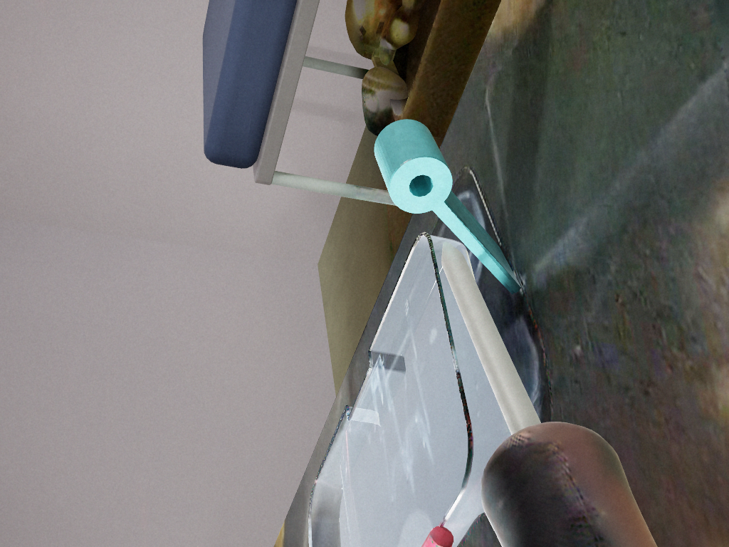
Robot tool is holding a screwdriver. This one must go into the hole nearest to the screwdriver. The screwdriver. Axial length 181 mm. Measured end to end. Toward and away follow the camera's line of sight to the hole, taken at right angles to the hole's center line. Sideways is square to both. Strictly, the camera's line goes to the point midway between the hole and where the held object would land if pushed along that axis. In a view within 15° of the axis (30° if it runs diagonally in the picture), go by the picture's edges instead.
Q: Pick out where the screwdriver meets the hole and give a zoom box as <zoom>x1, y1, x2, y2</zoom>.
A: <zoom>290, 160, 530, 400</zoom>
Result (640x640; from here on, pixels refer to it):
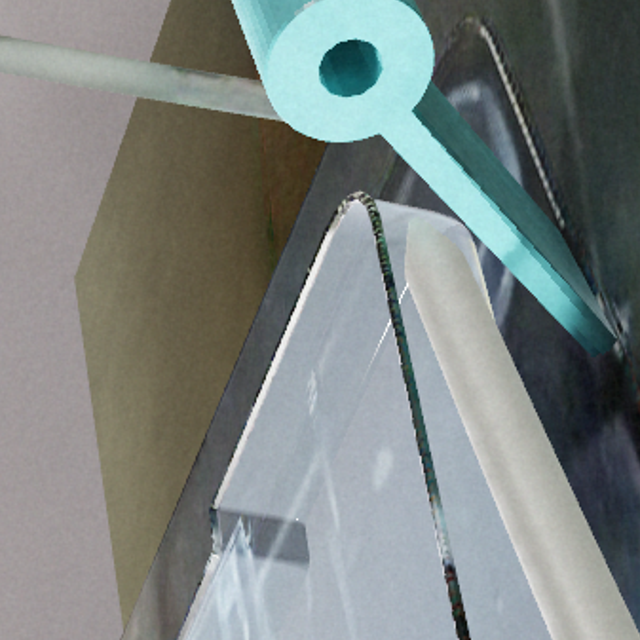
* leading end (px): (416, 224)
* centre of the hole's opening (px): (350, 68)
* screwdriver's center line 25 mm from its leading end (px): (478, 371)
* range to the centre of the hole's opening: 23.2 cm
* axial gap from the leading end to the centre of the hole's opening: 29.2 mm
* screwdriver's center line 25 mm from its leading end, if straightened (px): (490, 390)
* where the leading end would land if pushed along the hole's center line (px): (347, 67)

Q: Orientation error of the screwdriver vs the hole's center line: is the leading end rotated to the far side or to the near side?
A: far side

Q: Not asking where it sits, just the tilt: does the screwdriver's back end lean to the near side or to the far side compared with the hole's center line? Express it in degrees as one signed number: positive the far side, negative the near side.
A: -5

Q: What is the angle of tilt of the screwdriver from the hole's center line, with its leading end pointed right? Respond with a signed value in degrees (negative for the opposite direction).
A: 1

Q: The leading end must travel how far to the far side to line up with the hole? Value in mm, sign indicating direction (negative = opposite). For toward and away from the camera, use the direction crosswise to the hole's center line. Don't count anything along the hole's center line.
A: 0.3
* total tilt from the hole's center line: 5°
